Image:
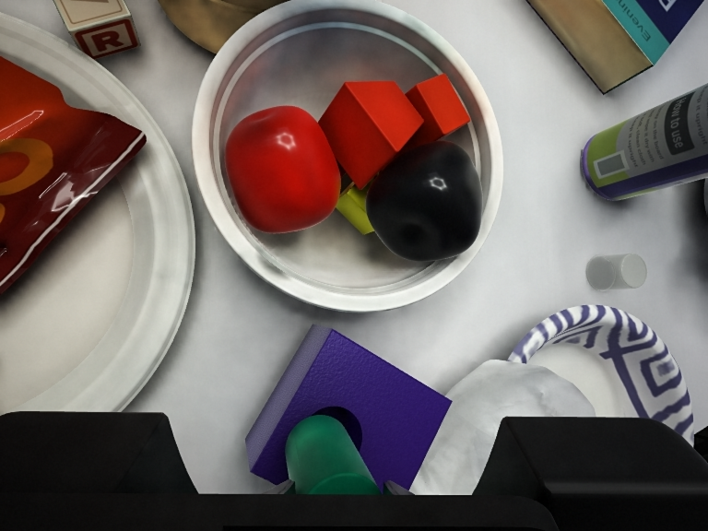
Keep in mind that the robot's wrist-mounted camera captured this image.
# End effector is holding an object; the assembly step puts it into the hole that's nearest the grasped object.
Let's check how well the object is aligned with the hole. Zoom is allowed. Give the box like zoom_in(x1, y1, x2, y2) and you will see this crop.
zoom_in(220, 370, 380, 530)
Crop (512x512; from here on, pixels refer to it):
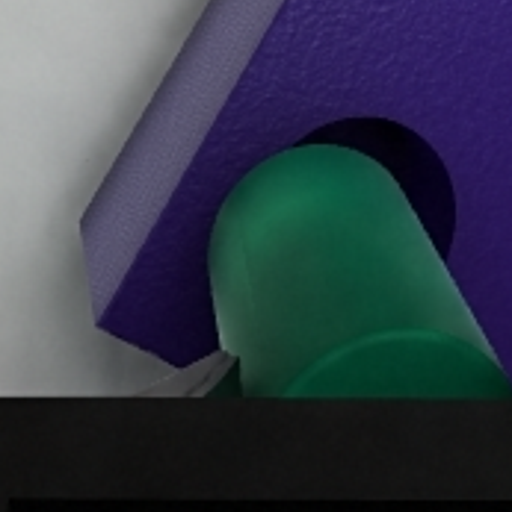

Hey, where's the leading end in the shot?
(312, 246)

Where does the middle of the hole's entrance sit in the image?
(356, 223)

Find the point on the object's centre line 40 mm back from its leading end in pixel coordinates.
(361, 387)

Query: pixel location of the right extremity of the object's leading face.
(414, 239)

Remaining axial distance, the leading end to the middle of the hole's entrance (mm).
1.5 mm

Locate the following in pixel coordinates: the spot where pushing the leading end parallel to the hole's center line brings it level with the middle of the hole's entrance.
(309, 242)

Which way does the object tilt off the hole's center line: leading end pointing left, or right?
Right

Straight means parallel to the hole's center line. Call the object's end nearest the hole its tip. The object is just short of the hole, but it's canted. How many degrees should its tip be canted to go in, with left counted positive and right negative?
+4°

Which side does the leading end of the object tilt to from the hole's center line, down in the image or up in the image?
Up

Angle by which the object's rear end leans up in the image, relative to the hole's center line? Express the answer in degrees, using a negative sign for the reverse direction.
-4

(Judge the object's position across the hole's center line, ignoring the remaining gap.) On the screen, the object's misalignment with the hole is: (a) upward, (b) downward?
(b) downward

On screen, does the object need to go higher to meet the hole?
Yes
